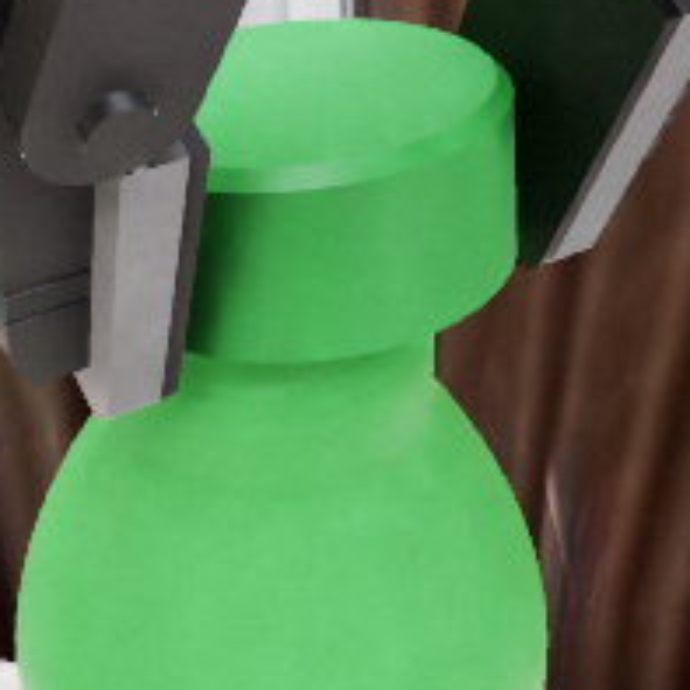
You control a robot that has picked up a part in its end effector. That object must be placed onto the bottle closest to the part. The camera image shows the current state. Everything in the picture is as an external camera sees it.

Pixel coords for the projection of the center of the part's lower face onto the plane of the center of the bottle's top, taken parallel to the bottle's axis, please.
(312, 292)

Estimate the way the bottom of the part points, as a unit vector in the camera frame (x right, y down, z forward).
[0.07, 0.84, 0.54]

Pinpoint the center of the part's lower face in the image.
(311, 255)

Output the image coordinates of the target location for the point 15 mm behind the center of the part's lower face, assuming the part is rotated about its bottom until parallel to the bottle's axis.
(308, 120)

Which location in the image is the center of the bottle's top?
(267, 288)

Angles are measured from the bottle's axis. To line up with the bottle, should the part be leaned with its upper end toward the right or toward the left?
Its upper end should be leaned toward the right.

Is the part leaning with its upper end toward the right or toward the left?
Its upper end is leaning toward the left.

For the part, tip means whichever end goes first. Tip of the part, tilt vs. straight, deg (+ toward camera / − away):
8°

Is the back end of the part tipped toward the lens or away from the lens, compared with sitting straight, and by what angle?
Away from the lens, 8°

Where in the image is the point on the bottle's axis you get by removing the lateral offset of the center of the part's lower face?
(265, 252)

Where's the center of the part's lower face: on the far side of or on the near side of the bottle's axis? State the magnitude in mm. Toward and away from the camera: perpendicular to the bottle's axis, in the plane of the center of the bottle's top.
Near side, 0.8 mm

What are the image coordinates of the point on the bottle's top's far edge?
(265, 197)

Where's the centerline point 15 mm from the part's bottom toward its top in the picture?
(296, 110)

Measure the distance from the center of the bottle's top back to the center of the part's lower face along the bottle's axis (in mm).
4.5 mm

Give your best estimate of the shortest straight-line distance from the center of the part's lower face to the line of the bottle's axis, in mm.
4.6 mm
